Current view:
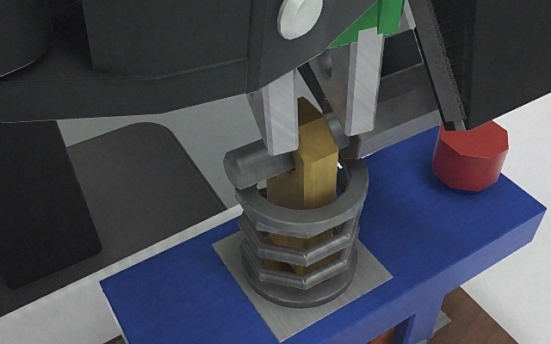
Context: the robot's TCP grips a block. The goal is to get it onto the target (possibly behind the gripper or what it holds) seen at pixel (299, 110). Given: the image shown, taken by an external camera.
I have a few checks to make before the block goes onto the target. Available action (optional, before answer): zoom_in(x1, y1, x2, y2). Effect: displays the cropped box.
zoom_in(210, 0, 440, 230)
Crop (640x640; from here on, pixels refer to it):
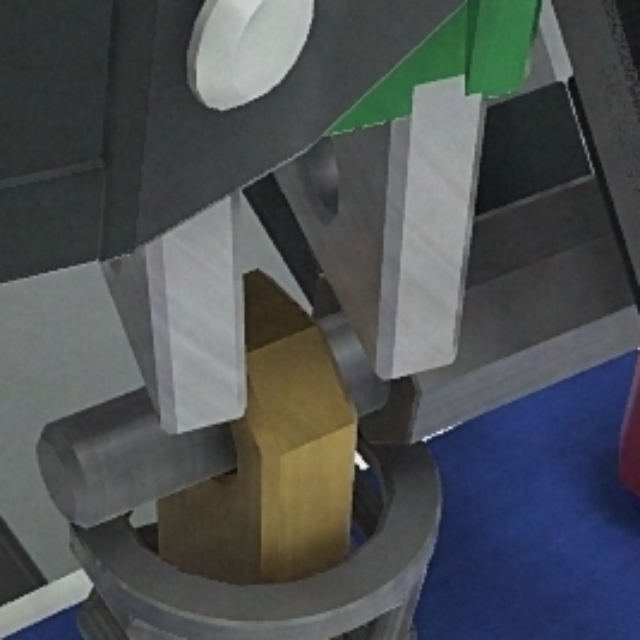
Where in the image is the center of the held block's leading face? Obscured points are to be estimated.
(251, 270)
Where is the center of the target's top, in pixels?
(248, 309)
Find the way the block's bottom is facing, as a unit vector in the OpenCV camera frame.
[0.05, 0.63, 0.78]
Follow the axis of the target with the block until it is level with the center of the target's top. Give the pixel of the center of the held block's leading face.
(250, 327)
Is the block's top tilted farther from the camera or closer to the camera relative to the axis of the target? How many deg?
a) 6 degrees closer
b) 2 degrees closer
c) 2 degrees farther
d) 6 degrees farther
a
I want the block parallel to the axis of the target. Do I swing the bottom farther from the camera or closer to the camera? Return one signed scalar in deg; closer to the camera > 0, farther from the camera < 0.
6
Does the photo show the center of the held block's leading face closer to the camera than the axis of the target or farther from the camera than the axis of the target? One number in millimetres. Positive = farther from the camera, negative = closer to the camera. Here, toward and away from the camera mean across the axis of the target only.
-2.0
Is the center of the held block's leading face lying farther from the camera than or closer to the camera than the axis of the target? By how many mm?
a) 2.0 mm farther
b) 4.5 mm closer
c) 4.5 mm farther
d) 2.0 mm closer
d
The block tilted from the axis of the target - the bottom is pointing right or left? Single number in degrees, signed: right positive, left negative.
2
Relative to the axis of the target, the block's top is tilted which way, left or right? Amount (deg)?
2 degrees left
